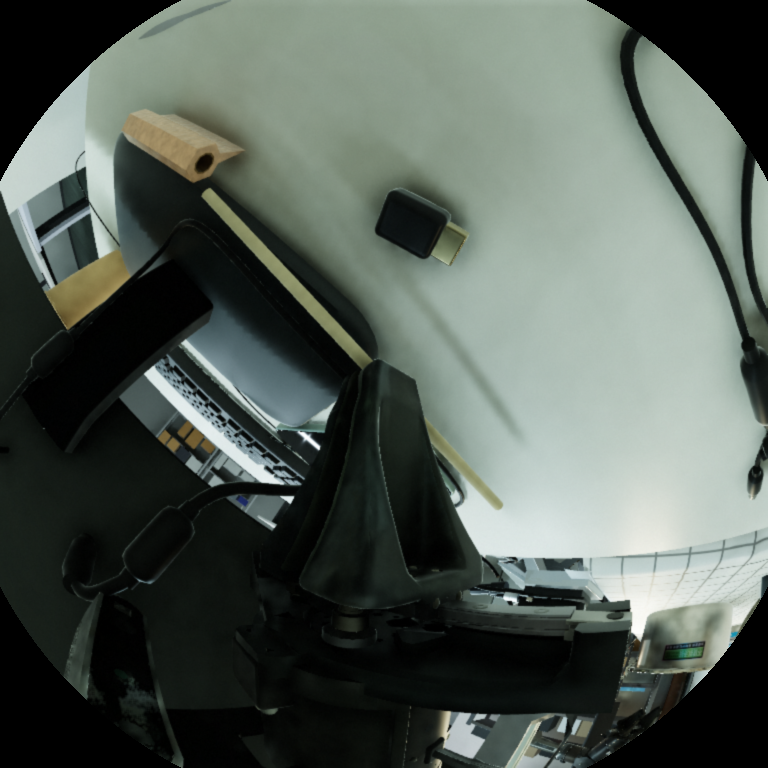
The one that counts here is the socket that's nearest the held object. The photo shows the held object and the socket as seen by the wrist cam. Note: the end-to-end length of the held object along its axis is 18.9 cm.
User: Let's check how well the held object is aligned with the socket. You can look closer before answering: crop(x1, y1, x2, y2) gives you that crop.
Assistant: crop(120, 120, 270, 270)
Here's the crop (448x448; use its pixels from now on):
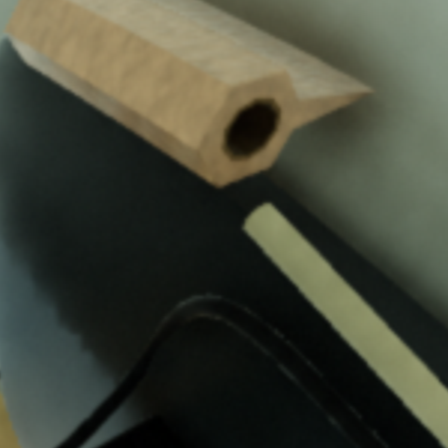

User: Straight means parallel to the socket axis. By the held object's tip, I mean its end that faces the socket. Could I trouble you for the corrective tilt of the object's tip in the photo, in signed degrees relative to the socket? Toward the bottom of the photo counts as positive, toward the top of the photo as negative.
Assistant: +10°

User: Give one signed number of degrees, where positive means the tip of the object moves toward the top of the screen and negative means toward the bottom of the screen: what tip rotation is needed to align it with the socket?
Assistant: -10

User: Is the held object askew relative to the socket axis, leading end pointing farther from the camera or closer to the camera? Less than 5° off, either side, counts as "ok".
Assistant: closer

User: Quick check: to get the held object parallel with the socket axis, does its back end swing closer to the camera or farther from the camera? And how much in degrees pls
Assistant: closer, 10°
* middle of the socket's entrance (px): x=252, y=129
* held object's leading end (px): x=258, y=217
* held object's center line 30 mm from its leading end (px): x=410, y=380
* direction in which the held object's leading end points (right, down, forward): [-0.64, -0.69, -0.34]
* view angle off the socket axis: 46°
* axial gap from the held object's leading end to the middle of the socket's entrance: 11.4 mm
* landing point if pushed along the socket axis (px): x=207, y=182
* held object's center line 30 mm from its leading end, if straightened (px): x=426, y=337
